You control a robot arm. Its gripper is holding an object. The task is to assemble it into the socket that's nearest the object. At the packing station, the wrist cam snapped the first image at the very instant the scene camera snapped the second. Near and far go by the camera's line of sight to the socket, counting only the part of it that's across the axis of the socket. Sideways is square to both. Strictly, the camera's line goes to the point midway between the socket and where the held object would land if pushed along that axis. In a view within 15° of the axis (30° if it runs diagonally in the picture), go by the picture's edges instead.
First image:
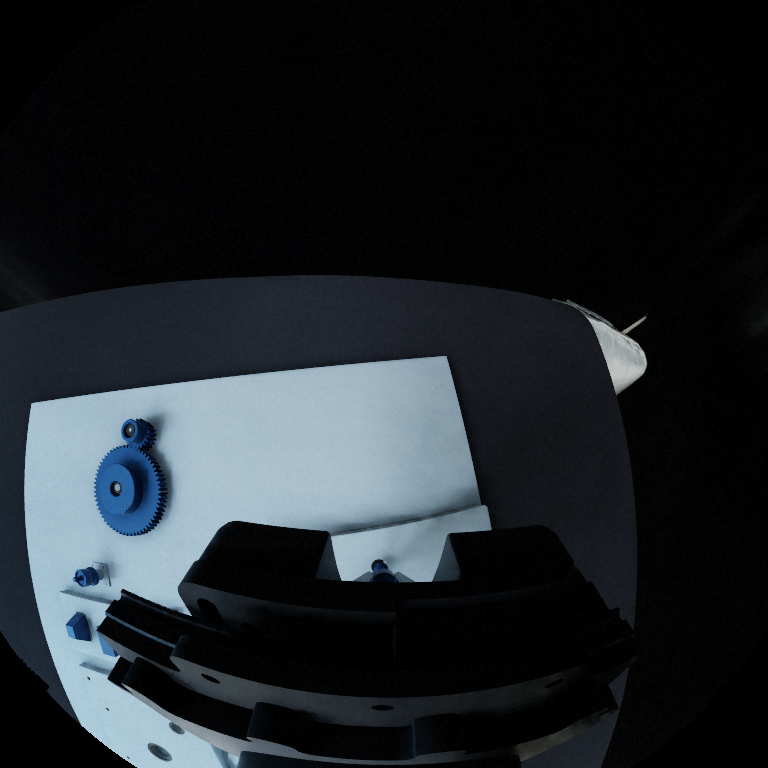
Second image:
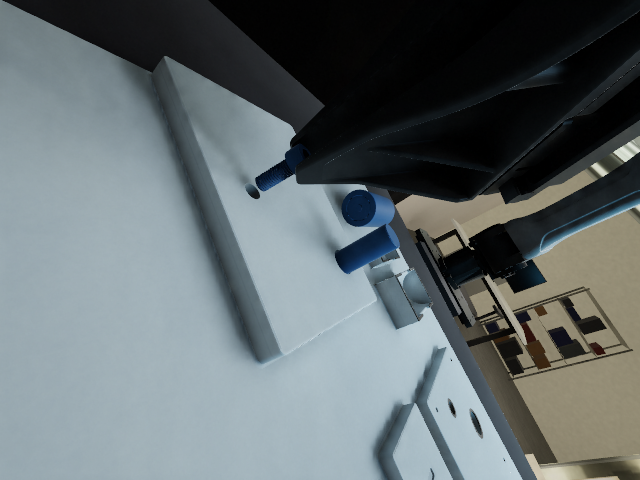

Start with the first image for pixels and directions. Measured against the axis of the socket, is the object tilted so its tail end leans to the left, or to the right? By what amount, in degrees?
left, 5.3°

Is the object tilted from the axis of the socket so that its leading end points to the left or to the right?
right

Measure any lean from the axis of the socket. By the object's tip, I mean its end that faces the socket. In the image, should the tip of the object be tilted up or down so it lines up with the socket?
down
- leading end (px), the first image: x=380, y=568
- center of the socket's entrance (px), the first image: x=379, y=566
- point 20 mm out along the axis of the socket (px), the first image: x=384, y=573
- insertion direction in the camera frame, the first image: [-0.15, 0.37, 0.92]
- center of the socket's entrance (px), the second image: x=252, y=191
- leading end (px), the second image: x=260, y=184
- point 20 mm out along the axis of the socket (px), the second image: x=281, y=167
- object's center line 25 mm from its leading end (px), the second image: x=302, y=158
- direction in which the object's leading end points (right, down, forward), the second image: [-0.83, 0.38, 0.41]
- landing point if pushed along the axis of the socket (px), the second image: x=252, y=190
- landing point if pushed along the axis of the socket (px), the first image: x=379, y=566
